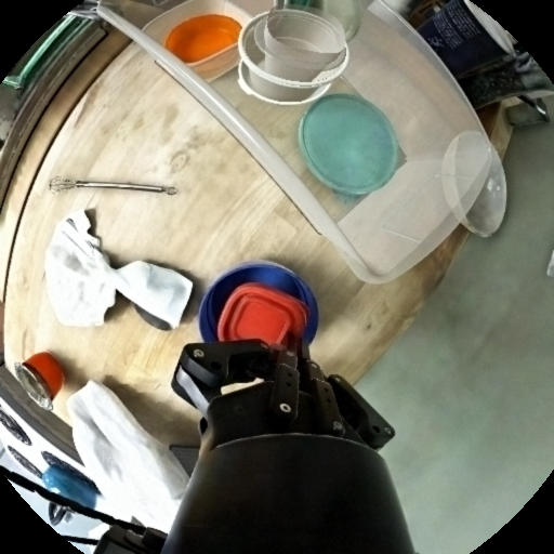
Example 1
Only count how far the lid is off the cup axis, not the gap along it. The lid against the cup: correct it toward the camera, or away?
away
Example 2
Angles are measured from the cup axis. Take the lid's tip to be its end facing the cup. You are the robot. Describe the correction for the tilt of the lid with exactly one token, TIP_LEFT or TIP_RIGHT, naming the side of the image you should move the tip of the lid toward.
TIP_LEFT
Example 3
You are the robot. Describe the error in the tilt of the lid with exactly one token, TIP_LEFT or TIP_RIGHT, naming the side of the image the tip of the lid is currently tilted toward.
TIP_RIGHT
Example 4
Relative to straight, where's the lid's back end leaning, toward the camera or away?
It's leaning toward the camera.
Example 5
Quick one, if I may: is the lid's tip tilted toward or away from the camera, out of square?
Away
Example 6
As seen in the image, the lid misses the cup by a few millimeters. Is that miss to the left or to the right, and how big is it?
To the right, 4 mm
